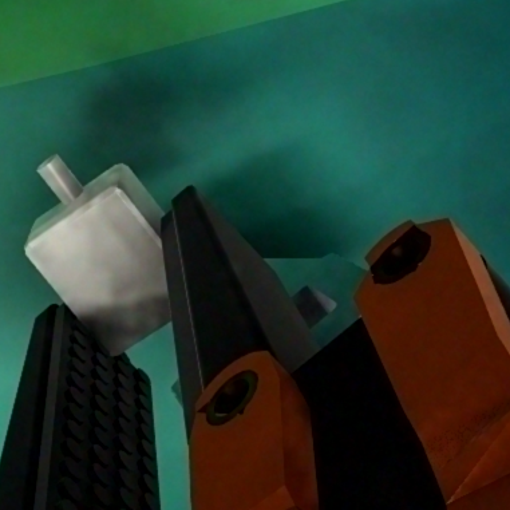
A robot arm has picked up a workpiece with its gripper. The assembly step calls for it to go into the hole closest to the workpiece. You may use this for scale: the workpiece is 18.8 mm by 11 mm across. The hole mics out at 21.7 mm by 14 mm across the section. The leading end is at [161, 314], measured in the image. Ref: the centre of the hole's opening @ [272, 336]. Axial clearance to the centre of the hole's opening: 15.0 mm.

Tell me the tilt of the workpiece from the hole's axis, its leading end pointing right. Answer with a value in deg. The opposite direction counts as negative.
0

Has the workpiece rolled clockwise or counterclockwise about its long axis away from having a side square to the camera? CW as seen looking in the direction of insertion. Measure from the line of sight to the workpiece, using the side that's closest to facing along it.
Clockwise

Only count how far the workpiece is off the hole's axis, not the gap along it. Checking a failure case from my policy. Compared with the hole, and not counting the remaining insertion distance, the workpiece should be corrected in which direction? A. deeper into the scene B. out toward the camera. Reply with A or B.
A

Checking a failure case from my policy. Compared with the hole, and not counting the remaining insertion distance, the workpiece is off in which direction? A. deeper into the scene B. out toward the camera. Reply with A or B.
B

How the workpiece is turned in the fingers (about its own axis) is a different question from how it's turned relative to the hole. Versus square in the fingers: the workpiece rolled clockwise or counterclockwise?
Clockwise

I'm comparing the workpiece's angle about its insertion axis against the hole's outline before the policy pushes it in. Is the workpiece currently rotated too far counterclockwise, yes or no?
No.

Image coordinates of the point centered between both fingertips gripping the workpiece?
[157, 306]

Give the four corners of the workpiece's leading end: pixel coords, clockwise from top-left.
[116, 328], [209, 268], [209, 299], [111, 363]

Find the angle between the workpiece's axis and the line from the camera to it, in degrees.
69

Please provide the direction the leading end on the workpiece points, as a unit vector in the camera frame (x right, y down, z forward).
[0.60, 0.78, 0.17]

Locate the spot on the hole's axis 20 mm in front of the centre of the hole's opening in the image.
[200, 242]

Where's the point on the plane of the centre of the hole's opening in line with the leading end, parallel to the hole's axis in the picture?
[216, 384]
